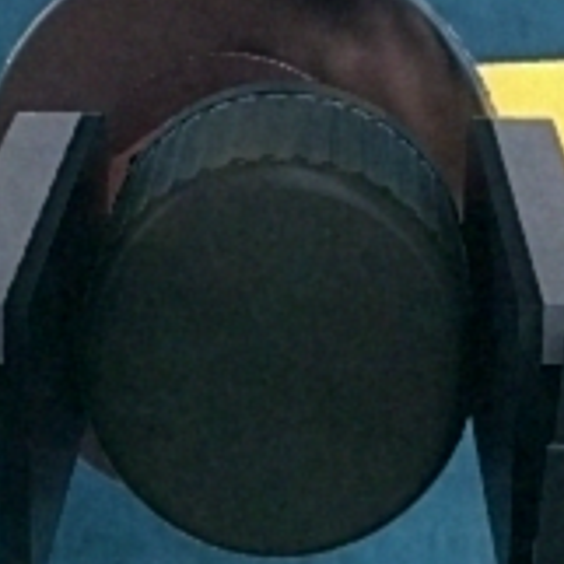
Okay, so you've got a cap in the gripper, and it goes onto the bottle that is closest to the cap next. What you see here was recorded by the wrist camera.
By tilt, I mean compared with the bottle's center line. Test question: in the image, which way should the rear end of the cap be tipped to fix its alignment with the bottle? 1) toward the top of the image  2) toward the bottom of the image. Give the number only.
1
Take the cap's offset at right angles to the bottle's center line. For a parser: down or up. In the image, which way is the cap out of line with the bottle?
down
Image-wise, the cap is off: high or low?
Low
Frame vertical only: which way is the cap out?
Toward the bottom
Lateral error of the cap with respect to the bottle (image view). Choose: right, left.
Right
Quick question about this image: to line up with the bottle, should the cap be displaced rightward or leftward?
It should be displaced leftward.
